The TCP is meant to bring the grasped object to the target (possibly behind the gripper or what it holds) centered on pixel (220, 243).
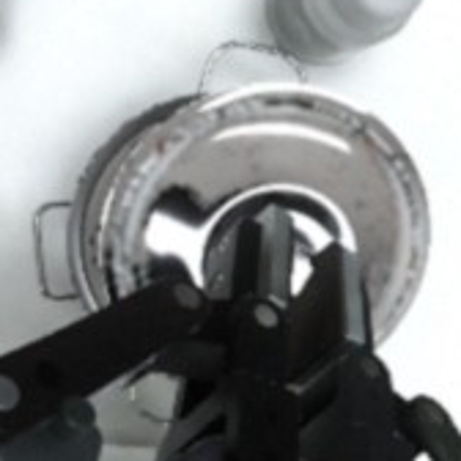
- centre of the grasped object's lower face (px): (271, 249)
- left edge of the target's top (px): (65, 243)
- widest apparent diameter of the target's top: 299 px
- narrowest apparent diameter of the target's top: 291 px
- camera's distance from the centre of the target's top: 24.6 cm
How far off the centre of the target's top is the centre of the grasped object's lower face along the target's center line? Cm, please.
Unclear when looking along the axis: probably 2.1 to 4.7 cm. A side view would help.
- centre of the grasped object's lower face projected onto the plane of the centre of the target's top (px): (243, 233)
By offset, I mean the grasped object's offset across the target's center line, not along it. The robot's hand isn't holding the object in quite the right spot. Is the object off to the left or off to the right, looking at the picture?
It's off to the right.
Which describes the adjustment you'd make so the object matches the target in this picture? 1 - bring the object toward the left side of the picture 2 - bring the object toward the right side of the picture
1
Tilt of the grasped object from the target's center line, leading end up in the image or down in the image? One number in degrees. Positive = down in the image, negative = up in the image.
-10
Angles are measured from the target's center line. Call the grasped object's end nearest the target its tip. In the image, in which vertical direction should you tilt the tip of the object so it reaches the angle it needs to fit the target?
Down
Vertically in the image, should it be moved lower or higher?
Lower
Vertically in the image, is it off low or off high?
High
